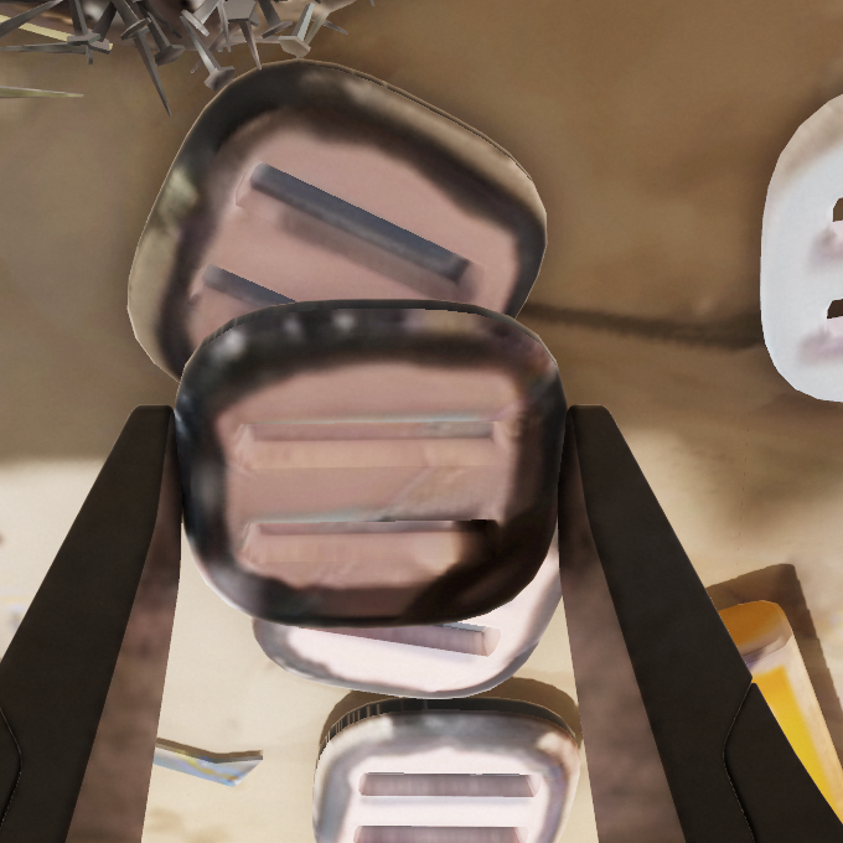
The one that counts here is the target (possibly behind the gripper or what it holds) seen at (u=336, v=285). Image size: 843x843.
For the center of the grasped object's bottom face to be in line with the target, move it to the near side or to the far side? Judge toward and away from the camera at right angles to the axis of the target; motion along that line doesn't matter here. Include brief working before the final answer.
Leading end at (370, 459), target at (336, 285)
Gap along the axis ≈ 10.3 mm
Pushed straight on, it lands at (368, 411)
Its miss has a component of 126.7 px to the far side
Scale that way ≈ 6.99 px/mm
Offset = 126.7 / 6.99 = 18.1 mm
Final answer: near side

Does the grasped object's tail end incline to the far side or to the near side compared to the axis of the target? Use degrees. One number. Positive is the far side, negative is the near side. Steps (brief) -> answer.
If it were straight, the grasped object would be seen about 37° from end-on
It's seen about 36° from end-on
Its tail end leans 37 - 36 = 1° to the near side, so its leading end points to the far side
Final answer: -1
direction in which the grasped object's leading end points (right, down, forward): [-0.04, -0.56, 0.83]
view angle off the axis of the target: 28°
